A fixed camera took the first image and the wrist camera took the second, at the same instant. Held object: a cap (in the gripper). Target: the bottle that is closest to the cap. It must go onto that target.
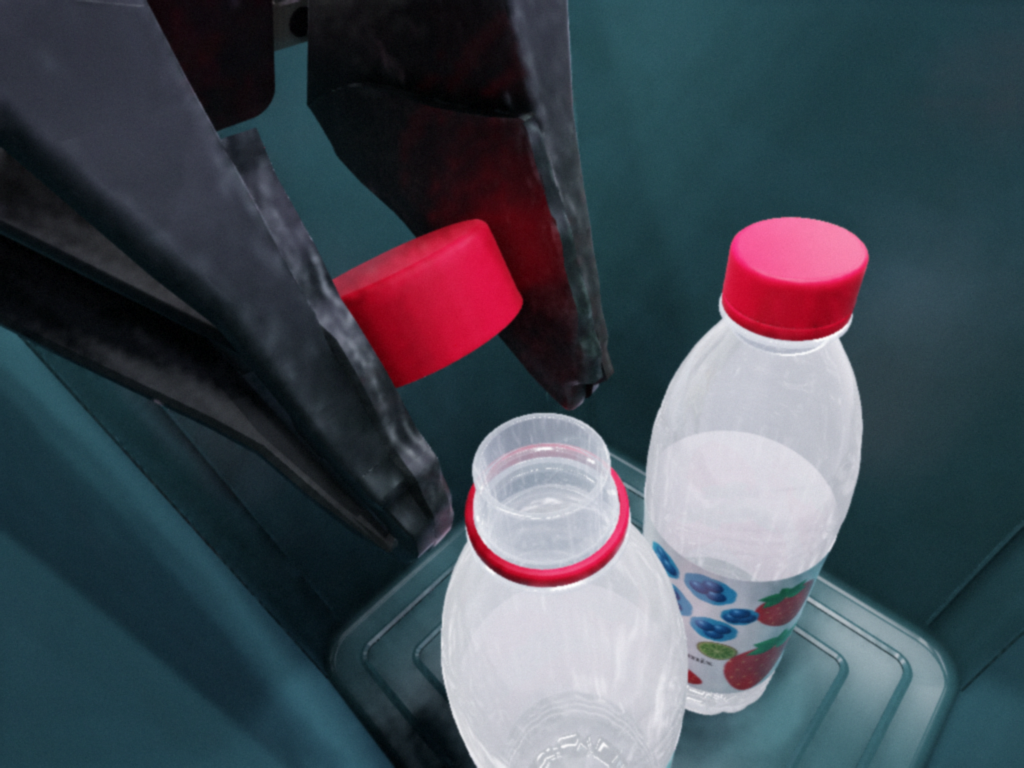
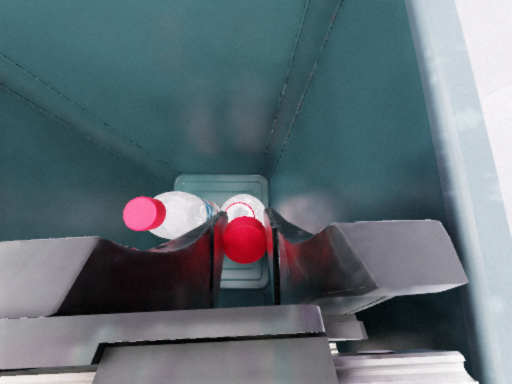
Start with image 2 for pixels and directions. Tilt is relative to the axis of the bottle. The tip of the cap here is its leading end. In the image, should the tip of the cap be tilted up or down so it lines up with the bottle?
down
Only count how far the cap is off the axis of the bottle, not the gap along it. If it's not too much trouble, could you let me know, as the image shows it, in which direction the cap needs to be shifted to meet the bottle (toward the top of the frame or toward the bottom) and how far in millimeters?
Toward the top of the frame, 12.9 mm
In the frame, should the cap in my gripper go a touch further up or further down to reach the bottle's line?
up
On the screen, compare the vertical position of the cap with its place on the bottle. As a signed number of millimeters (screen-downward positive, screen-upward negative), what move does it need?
-12.9 mm
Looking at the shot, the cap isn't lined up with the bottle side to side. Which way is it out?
Right
